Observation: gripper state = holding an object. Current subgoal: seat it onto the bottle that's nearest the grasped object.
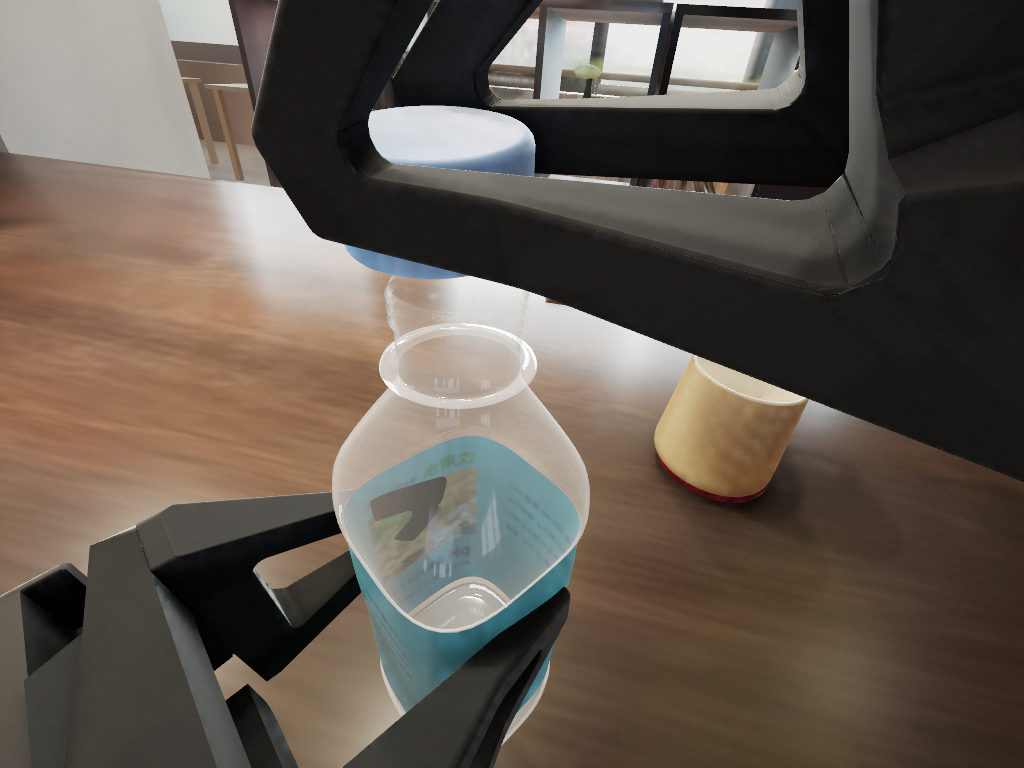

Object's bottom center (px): x=439, y=233
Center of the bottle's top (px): x=458, y=285
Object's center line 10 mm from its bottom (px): x=433, y=170
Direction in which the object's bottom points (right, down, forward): [-0.02, 0.72, 0.69]
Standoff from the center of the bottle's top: 10.4 mm
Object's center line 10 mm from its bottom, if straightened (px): x=437, y=168
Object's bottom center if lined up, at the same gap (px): x=458, y=228
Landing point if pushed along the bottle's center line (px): x=441, y=291

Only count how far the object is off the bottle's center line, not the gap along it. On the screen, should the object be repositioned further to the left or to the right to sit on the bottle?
It should be repositioned further to the right.

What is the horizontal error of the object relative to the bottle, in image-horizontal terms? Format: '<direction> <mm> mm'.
left 3.2 mm

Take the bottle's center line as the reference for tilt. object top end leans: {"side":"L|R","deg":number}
{"side":"L","deg":3}

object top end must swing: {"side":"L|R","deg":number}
{"side":"R","deg":3}

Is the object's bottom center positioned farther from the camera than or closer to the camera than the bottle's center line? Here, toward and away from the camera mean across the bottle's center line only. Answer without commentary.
Closer

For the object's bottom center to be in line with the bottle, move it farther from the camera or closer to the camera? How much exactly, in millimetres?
3.0 mm farther

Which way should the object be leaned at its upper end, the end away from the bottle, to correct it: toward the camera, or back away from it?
Back away from it

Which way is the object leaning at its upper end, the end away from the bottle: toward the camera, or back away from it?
Toward the camera
